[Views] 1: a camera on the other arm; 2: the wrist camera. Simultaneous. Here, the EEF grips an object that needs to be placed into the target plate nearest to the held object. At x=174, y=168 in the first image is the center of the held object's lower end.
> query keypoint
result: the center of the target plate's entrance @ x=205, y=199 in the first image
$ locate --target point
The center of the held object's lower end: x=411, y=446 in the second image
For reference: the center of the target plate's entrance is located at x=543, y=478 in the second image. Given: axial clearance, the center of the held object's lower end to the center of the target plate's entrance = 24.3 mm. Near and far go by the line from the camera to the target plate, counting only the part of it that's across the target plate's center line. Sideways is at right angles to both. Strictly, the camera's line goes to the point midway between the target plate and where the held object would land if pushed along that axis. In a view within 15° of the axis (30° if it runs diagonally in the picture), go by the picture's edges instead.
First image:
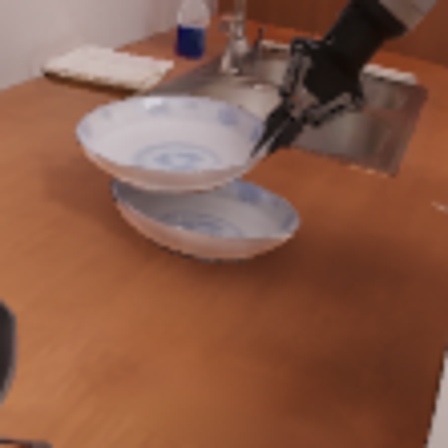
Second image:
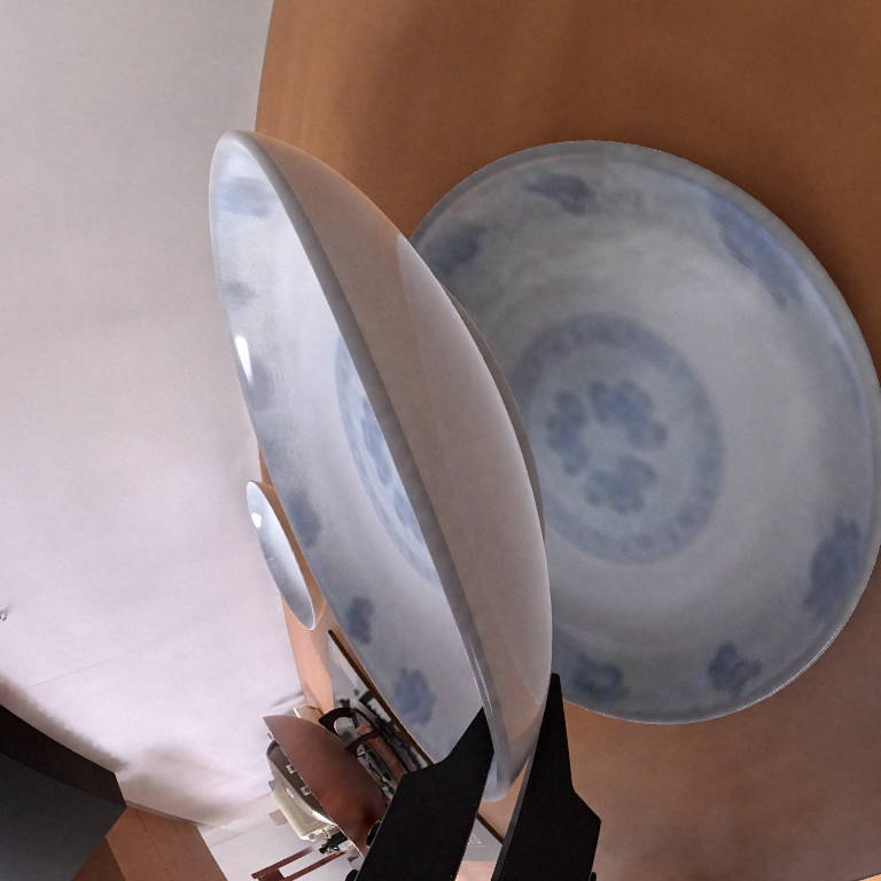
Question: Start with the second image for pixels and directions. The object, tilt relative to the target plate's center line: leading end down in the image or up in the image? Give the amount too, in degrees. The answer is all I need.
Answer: up, 1 degree
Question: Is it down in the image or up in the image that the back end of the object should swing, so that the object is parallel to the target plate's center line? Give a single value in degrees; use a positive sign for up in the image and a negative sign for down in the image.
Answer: 1
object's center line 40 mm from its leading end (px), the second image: x=299, y=491
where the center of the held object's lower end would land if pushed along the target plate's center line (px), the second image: x=464, y=428
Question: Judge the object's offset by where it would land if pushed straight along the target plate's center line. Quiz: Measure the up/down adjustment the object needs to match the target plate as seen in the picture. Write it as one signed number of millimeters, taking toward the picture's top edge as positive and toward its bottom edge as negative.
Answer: -26.4 mm
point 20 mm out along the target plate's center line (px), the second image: x=501, y=501
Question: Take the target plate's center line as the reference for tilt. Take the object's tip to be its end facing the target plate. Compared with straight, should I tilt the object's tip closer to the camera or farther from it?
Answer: Farther from the camera.
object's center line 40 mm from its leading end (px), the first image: x=174, y=130
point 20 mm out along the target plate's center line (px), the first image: x=208, y=180
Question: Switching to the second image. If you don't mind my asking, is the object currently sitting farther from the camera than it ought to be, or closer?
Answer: farther
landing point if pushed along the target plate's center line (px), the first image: x=170, y=190
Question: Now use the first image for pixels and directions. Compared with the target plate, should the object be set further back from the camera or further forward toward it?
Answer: Further forward
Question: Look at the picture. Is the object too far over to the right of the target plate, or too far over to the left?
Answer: left
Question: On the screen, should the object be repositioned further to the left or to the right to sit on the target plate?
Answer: It should be repositioned further to the right.
